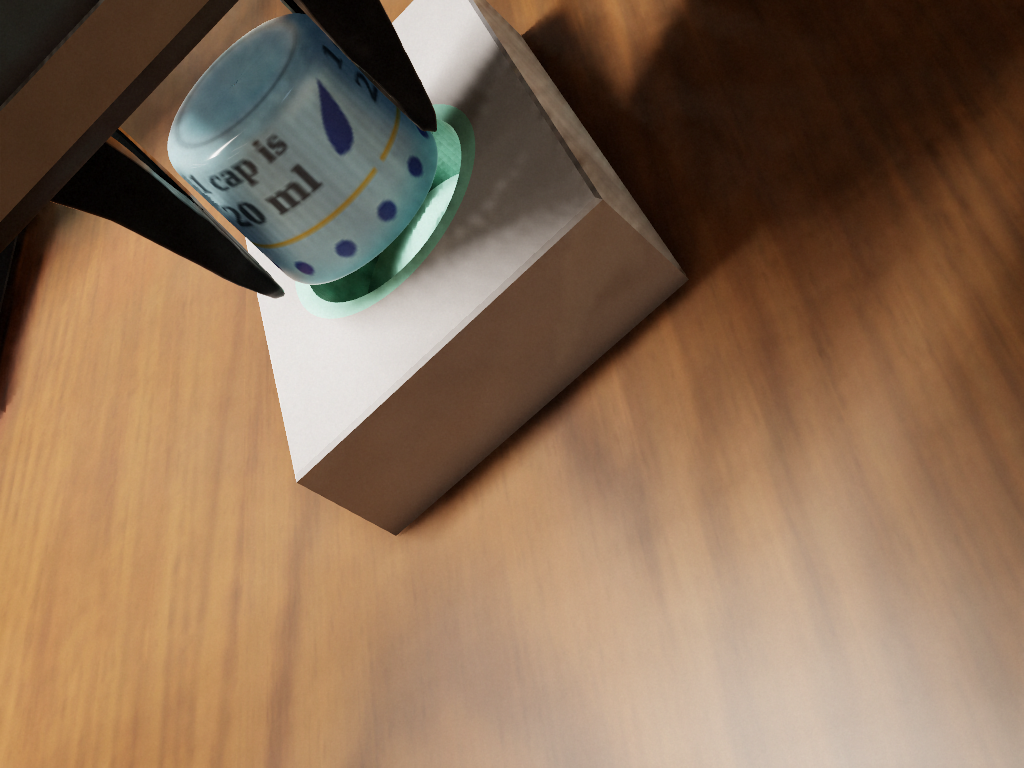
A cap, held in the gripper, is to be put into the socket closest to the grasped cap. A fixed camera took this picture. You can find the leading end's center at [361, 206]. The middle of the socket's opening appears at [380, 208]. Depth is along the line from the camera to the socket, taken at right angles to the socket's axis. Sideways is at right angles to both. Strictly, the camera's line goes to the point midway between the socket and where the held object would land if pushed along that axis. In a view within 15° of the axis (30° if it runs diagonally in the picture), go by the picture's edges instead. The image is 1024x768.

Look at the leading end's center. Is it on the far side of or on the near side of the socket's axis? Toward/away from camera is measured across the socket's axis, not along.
Near side

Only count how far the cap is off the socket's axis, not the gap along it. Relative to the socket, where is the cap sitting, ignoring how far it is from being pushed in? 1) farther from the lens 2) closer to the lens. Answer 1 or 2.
2

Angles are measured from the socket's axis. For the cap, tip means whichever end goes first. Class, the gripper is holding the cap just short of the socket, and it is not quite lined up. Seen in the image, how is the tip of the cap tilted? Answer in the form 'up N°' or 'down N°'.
down 6°

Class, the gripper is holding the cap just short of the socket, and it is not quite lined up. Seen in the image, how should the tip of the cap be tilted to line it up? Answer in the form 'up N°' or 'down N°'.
up 6°

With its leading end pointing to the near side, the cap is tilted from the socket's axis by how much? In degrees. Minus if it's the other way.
-1
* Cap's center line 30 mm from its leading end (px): [235, 84]
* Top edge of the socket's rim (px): [445, 122]
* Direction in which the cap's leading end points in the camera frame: [0.57, 0.53, 0.63]
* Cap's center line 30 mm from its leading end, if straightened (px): [221, 99]
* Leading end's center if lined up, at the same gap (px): [363, 195]
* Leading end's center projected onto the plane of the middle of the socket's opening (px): [379, 219]
